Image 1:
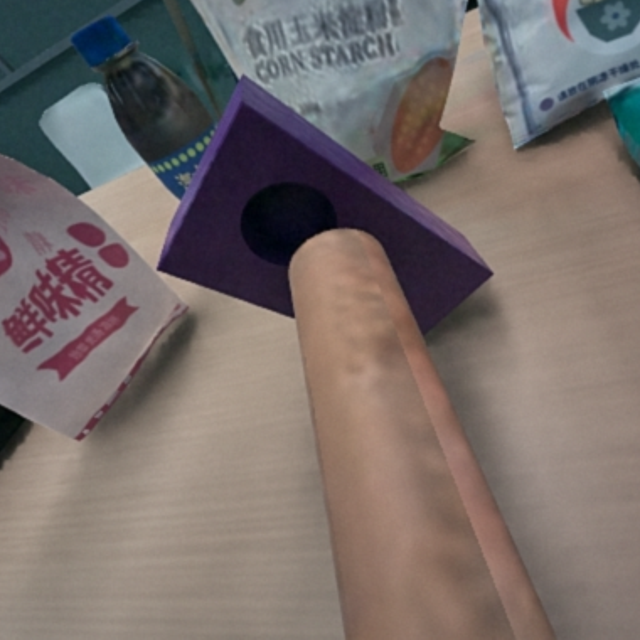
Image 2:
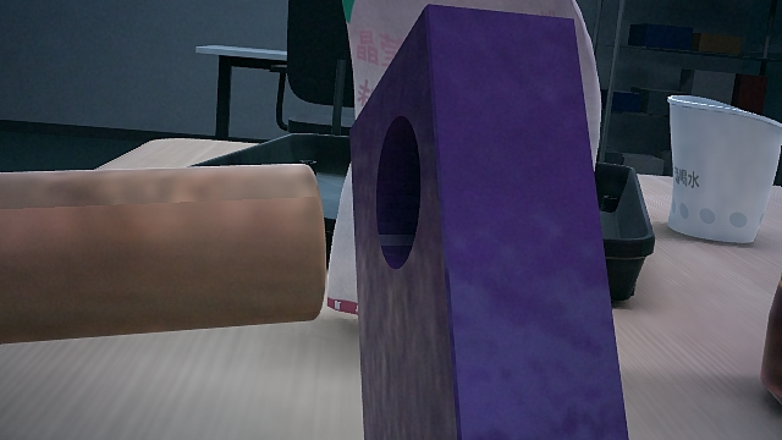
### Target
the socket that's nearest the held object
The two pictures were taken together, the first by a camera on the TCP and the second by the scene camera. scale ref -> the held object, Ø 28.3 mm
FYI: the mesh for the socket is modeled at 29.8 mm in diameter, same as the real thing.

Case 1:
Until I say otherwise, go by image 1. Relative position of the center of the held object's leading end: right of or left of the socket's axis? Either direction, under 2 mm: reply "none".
Right
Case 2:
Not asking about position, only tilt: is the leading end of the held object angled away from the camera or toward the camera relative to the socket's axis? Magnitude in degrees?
4° toward
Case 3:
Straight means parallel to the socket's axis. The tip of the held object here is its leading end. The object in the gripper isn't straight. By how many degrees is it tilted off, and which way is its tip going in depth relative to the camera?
4°, tip toward the camera
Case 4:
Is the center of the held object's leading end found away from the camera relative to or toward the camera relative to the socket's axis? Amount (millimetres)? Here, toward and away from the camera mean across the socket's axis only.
5.0 mm away
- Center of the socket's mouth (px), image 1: [290, 227]
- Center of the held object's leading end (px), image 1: [337, 267]
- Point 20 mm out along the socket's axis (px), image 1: [296, 266]
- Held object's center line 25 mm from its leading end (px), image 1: [357, 335]
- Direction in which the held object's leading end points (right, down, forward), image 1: [-0.23, -0.73, 0.64]
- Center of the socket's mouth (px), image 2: [396, 192]
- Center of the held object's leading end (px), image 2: [312, 241]
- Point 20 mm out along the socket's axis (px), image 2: [295, 188]
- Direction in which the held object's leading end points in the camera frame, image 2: [0.97, -0.05, 0.25]
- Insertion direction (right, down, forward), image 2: [0.96, 0.03, 0.28]
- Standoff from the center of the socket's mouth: 17.8 mm
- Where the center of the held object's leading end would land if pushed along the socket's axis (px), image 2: [406, 243]
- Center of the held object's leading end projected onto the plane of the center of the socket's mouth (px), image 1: [327, 233]
